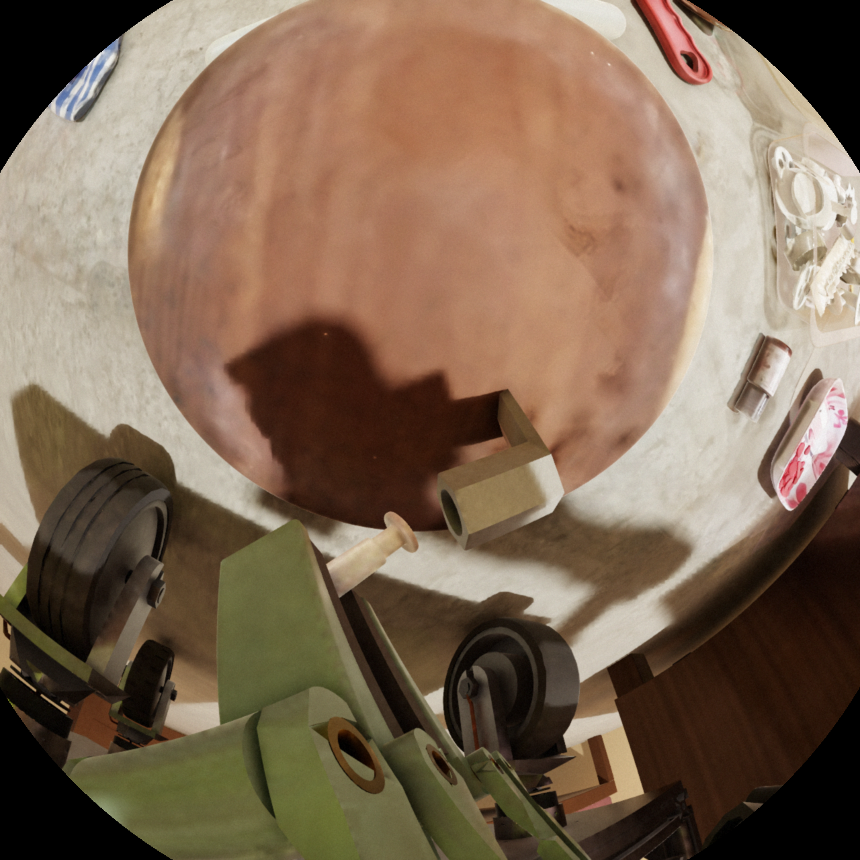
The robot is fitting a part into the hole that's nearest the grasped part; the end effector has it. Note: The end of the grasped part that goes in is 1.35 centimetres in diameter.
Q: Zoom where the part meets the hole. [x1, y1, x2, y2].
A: [280, 440, 480, 640]
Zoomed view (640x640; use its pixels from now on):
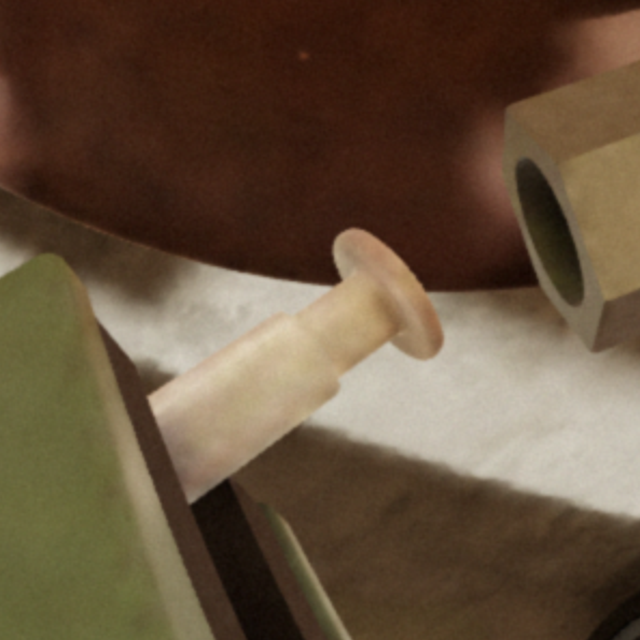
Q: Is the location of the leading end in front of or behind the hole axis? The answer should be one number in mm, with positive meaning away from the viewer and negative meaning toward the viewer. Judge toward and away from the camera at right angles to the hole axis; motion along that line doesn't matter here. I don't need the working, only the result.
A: -2.2
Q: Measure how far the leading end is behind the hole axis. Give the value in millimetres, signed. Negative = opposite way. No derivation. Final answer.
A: -2.2
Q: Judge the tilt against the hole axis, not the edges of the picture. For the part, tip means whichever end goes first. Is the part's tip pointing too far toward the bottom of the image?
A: No
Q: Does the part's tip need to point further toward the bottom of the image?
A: Yes
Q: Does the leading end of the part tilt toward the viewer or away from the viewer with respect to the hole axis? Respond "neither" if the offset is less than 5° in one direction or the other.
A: away
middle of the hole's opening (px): x=548, y=232
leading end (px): x=398, y=287
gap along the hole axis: 15.0 mm
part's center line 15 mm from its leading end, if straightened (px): x=236, y=341
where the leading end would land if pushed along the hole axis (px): x=554, y=231
